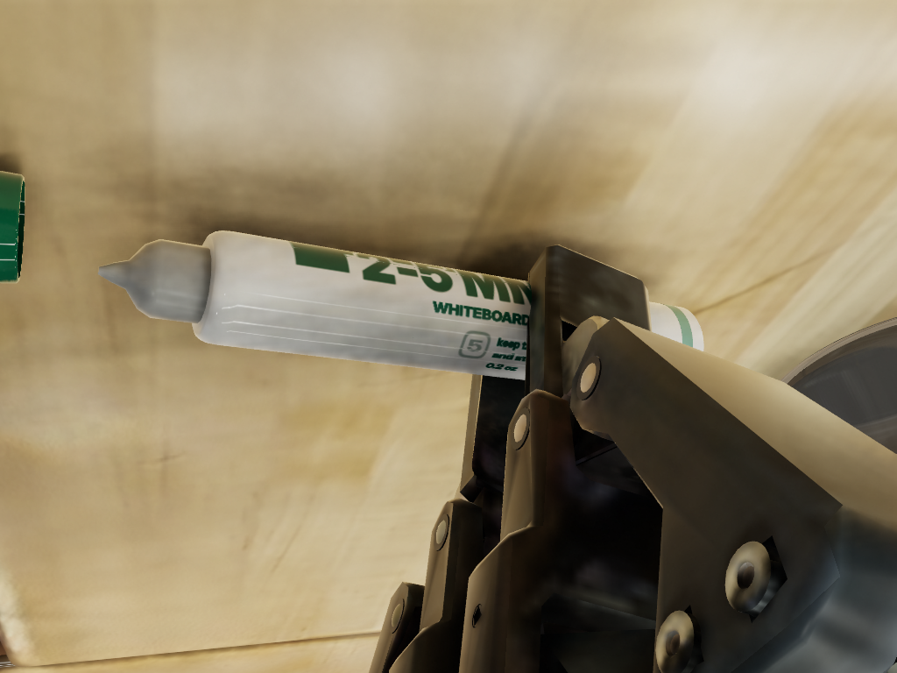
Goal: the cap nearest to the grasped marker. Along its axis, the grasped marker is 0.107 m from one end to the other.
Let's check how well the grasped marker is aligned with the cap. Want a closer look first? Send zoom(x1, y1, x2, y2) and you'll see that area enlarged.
zoom(0, 10, 460, 470)
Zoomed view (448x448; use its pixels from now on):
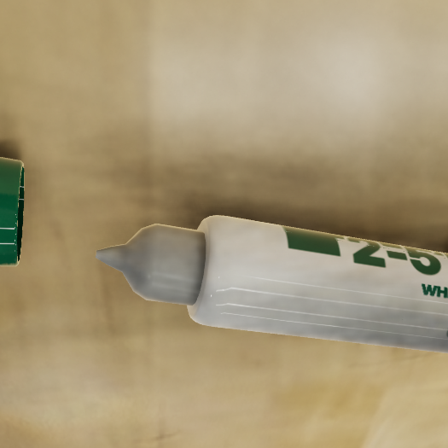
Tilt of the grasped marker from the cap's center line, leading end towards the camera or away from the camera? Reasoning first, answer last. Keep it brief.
If it were straight, the grasped marker would be seen about 91° from end-on
It's seen about 95° from end-on
Its rear end leans 95 - 91 = 4° away from the camera, so its leading end points towards the camera
Answer: towards
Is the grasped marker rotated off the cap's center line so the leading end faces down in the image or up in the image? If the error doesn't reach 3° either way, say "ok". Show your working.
Leading end at (95, 253)
50 mm back along its center line: (399, 296)
If it were straight, that would be at (409, 275)
The difference has a component of 22.1 px down in the image
At about 5.82 px/mm, that's 22.1 / 5.82 = 3.8 mm
Its rear end leans asin(3.8 / 50) = 4° that way, so its leading end points up in the image
Answer: up
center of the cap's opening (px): (20, 213)
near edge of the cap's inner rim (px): (17, 212)
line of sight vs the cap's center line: 87°
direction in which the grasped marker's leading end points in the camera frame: [-0.89, -0.12, -0.44]
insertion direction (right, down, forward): [-0.93, -0.05, -0.37]
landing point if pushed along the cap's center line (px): (19, 248)
